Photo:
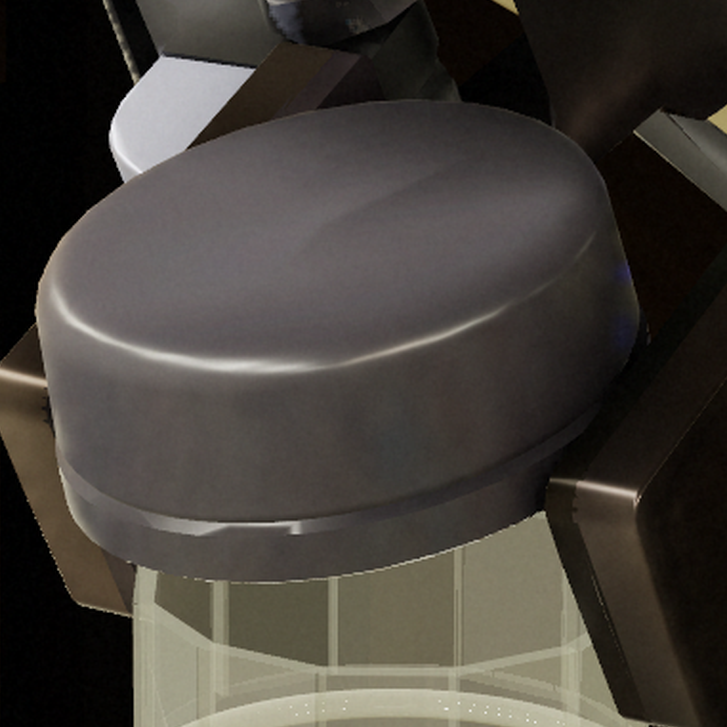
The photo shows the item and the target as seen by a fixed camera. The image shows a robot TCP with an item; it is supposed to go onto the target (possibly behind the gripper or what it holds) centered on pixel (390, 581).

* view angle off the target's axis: 69.3°
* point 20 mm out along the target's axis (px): (390, 296)

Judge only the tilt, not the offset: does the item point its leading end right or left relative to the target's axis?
right

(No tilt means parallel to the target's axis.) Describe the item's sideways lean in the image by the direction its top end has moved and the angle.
Left, 11.1°
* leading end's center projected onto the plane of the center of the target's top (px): (363, 575)
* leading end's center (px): (363, 434)
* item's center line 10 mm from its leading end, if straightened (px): (363, 291)

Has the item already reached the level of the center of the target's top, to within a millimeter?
no
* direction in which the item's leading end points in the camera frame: [0.21, 0.88, 0.43]

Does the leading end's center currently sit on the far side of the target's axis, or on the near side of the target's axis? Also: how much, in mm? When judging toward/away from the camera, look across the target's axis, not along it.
1.2 mm to the far side
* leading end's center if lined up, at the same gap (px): (390, 440)

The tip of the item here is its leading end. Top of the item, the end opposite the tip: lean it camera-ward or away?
Away

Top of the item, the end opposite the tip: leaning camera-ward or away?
Camera-ward
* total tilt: 13.1°
